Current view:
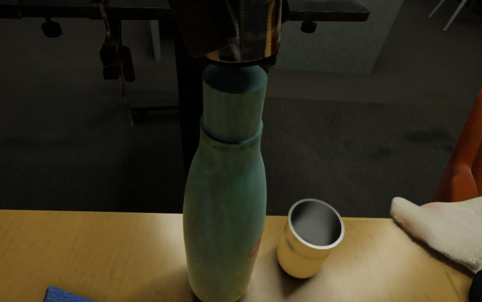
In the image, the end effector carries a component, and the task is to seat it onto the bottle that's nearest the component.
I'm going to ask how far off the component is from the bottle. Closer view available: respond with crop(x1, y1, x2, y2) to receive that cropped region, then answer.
crop(140, 0, 290, 150)
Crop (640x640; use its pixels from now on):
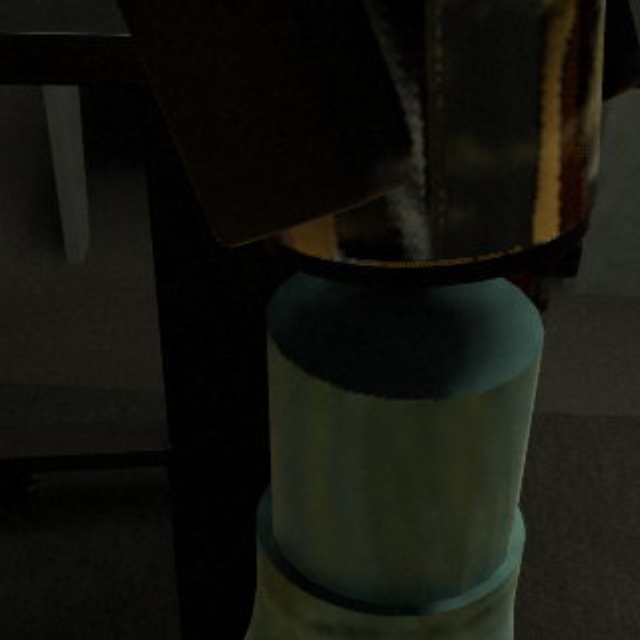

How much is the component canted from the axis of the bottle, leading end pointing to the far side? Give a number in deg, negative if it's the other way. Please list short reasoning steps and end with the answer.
If it were straight, the component would be seen about 63° from end-on
It's seen about 69° from end-on
Its rear end leans 69 - 63 = 6° to the far side, so its leading end points to the near side
Answer: -6

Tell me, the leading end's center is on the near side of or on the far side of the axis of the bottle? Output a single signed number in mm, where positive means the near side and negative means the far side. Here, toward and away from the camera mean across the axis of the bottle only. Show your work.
Leading end at (426, 222), bottle at (405, 317)
Gap along the axis ≈ 10.6 mm
Pushed straight on, it lands at (418, 307)
Its miss has a component of 11.1 px to the far side
Scale that way ≈ 4.6 px/mm
Offset = 11.1 / 4.6 = 2.4 mm
Answer: -2.4

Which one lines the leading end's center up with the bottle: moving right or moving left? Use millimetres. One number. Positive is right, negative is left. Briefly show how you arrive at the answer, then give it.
Leading end at (426, 222), bottle at (405, 317)
Gap along the axis ≈ 10.6 mm
Pushed straight on, it lands at (418, 307)
Its miss has a component of 12.1 px right
Scale that way ≈ 8.64 px/mm
Offset = 12.1 / 8.64 = 1.4 mm
Answer: -1.4

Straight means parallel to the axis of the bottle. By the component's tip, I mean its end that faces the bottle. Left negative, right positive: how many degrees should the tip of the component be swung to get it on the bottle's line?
-8°

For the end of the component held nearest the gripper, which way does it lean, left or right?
left

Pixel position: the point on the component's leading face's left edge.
(263, 230)

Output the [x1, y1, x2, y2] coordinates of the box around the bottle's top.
[266, 247, 544, 399]

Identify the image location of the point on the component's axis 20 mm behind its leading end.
(413, 24)

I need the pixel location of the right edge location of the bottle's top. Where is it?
(545, 330)

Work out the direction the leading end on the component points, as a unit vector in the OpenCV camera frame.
[0.06, 0.77, 0.64]

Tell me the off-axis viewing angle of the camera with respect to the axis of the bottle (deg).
59°

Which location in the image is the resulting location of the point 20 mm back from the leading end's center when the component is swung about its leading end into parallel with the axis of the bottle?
(442, 31)

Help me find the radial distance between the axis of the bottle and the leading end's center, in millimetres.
2.8 mm
